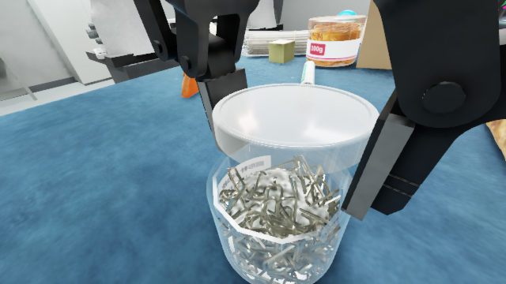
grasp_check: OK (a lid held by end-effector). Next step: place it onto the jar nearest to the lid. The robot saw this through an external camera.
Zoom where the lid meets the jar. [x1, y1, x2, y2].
[140, 4, 420, 284]
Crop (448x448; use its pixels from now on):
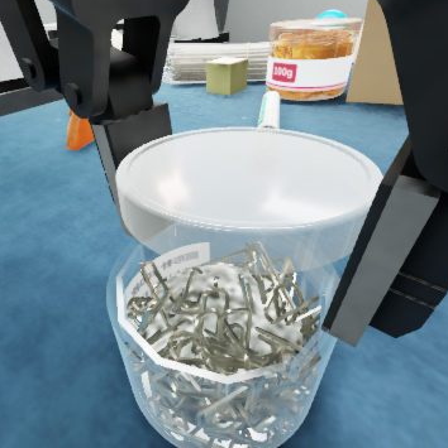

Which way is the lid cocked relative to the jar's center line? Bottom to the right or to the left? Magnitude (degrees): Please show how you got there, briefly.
Bottom at x=238, y=195
10 mm back along its center line: x=241, y=156
If it were straight, that would be at x=240, y=157
The difference has a component of 0.6 px to the right
At about 4.49 px/mm, that's 0.6 / 4.49 = 0.1 mm
Its back end leans asin(0.1 / 10) = 1° that way, so its bottom points to the left
So: 1° left

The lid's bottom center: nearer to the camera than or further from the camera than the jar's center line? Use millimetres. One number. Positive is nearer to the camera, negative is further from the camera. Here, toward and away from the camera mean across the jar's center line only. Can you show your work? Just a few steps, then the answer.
Bottom at x=238, y=195, jar at x=220, y=276
Gap along the axis ≈ 14.9 mm
Pushed straight on, it lands at x=236, y=242
Its miss has a component of 34.9 px further from the camera
Scale that way ≈ 2.64 px/mm
Offset = 34.9 / 2.64 = 13.2 mm
So: -13.2

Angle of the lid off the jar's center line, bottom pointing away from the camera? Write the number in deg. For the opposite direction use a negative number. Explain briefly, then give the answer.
If it were straight, the lid would be seen about 59° from end-on
It's seen about 63° from end-on
Its back end leans 63 - 59 = 4° further from the camera, so its bottom points nearer to the camera
So: -4

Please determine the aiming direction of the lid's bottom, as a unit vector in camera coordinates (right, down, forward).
[0.04, 0.84, 0.53]

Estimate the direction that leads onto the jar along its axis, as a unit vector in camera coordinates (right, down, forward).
[0.07, 0.81, 0.58]
